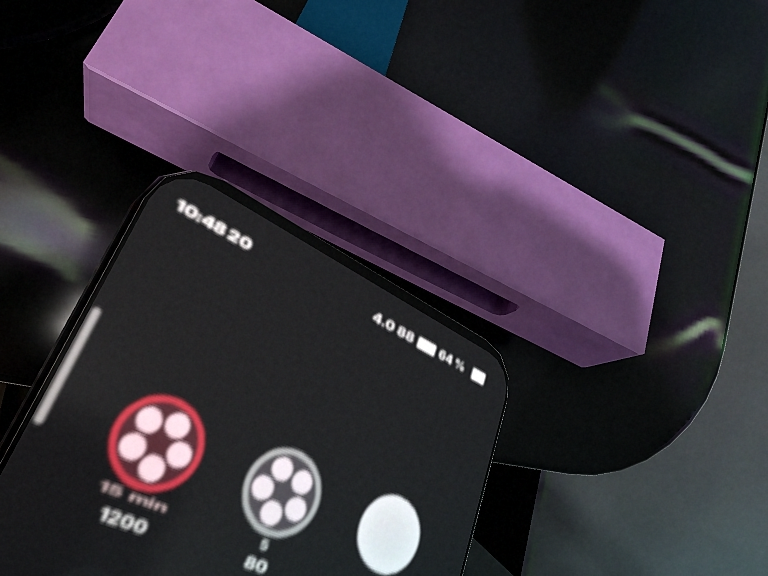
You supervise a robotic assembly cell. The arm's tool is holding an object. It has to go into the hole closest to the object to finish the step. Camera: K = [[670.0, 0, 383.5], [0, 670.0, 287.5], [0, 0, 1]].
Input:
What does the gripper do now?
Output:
Roll the object 12° counterclockwise, as seen from its rear end. Shift the object 2.56 cm away from the camera. Then guide it straight in.

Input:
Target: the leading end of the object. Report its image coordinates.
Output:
(358, 268)

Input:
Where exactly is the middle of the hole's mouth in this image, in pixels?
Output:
(370, 241)

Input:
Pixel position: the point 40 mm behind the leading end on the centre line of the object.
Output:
(270, 501)

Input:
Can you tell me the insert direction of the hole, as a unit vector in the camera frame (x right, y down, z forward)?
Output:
[0.31, -0.87, 0.39]

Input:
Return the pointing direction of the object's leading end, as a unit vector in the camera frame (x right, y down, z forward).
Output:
[0.31, -0.87, 0.38]

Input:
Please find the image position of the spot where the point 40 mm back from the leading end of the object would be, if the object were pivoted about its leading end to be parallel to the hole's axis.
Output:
(270, 501)

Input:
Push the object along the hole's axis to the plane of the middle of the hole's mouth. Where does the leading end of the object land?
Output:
(391, 183)
